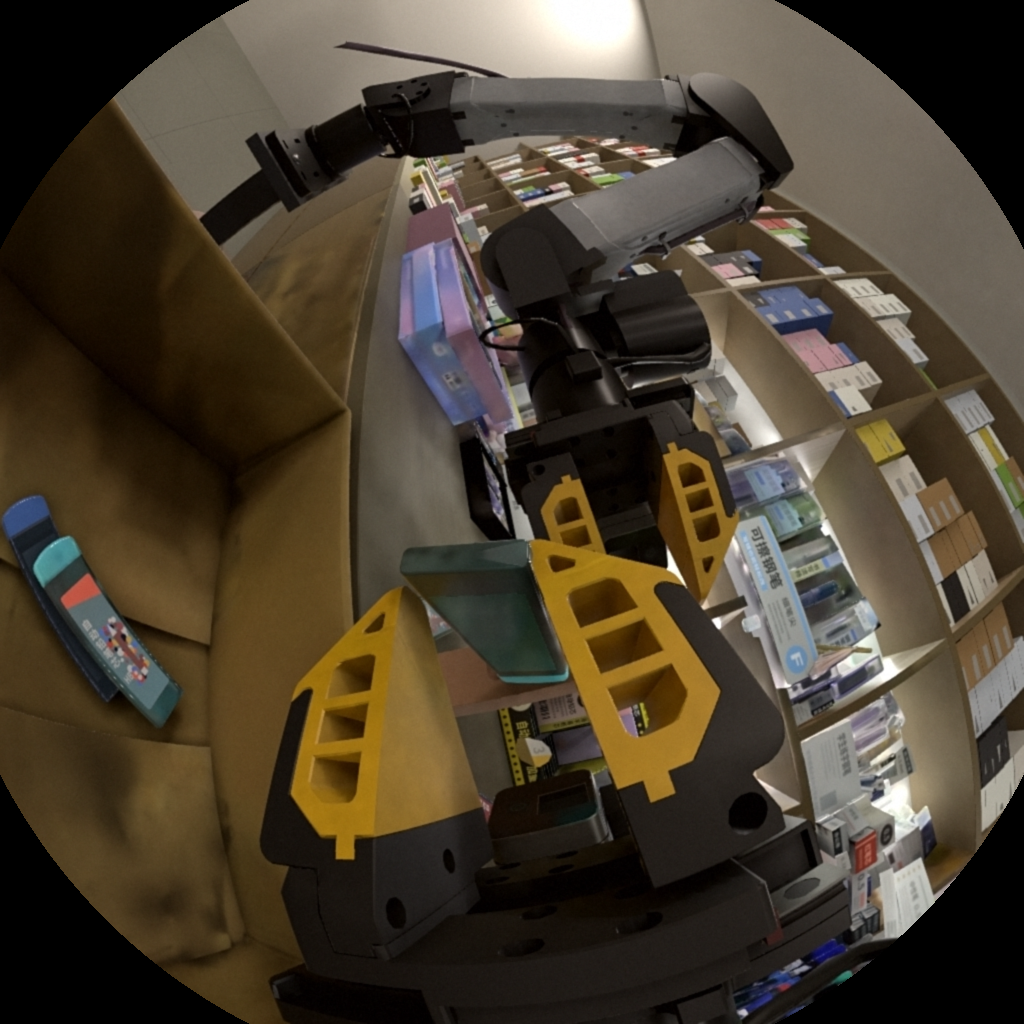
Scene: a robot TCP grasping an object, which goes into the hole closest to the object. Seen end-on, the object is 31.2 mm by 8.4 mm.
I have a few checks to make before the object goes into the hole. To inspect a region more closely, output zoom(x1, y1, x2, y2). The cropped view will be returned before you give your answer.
zoom(350, 540, 600, 790)
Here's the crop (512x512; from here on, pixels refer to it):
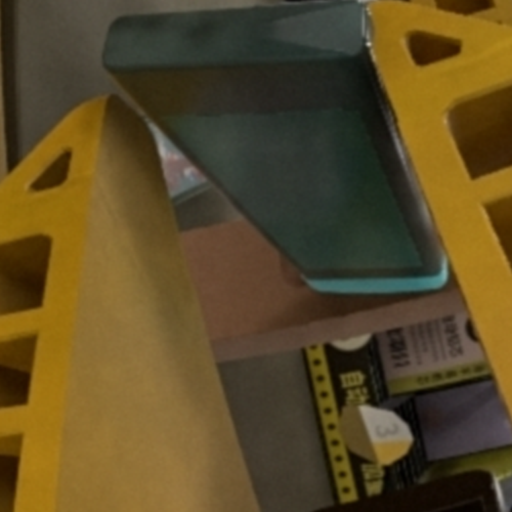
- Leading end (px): (381, 276)
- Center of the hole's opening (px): (346, 252)
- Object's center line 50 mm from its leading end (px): (339, 213)
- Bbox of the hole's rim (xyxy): [277, 212, 420, 290]
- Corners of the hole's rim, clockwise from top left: (277, 244), (409, 212), (420, 259), (284, 290)
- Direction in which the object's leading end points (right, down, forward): [0.20, 0.59, 0.78]
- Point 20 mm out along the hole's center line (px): (321, 235)
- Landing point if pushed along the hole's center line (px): (390, 282)
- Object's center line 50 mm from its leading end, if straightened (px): (312, 231)
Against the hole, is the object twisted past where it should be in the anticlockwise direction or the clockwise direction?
clockwise
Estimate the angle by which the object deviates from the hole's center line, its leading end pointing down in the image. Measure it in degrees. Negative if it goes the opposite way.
3.6
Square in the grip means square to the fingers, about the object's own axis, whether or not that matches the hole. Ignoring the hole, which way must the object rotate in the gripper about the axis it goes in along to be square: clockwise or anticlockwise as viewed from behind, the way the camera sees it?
anticlockwise
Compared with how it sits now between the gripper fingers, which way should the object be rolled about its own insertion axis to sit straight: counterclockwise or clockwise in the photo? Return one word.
counterclockwise
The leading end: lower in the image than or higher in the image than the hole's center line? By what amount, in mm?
Lower, 8 mm
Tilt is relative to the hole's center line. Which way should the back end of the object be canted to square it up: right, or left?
It should be canted left.
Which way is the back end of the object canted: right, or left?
It's canted right.
